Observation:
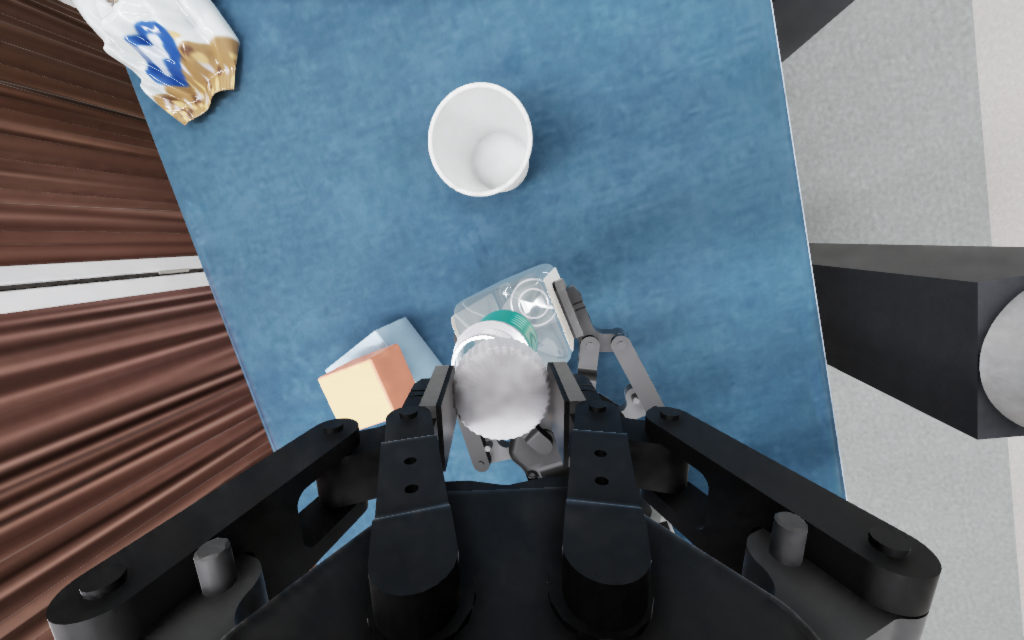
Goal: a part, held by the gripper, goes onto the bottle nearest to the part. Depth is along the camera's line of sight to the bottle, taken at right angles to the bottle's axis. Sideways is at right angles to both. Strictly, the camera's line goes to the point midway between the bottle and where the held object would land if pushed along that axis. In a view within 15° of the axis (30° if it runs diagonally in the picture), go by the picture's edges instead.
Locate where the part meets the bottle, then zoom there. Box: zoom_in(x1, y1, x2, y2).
zoom_in(400, 250, 610, 460)
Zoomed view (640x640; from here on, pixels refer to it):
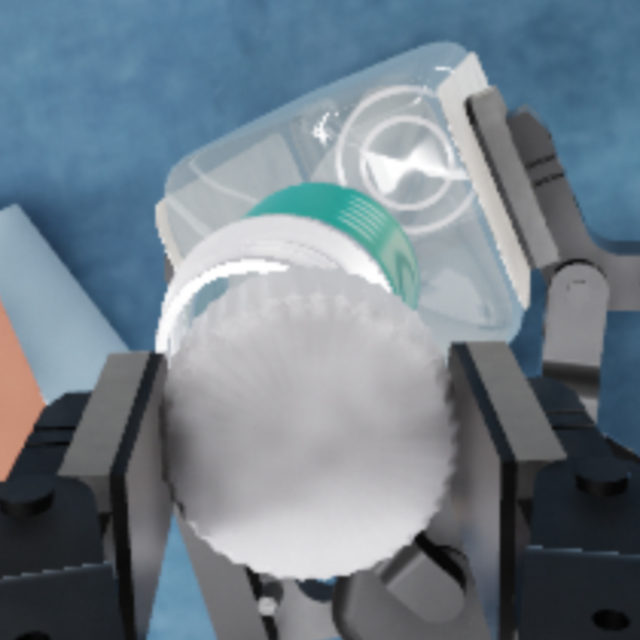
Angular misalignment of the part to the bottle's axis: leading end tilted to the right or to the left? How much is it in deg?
Left, 10 deg
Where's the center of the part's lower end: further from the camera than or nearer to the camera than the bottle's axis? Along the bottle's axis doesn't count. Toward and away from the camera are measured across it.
Nearer
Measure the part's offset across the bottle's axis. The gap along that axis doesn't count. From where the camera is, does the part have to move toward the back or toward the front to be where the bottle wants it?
back
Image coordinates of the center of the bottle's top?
(258, 365)
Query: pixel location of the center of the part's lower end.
(308, 402)
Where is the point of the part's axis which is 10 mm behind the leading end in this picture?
(309, 431)
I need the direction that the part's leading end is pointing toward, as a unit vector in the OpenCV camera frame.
[-0.03, -0.20, 0.98]
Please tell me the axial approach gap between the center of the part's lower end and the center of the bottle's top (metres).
0.0146 m
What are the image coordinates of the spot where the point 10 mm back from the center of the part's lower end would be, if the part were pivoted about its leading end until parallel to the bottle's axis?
(293, 430)
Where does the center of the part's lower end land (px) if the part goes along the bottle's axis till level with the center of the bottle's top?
(327, 366)
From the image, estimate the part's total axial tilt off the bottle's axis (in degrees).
11 deg
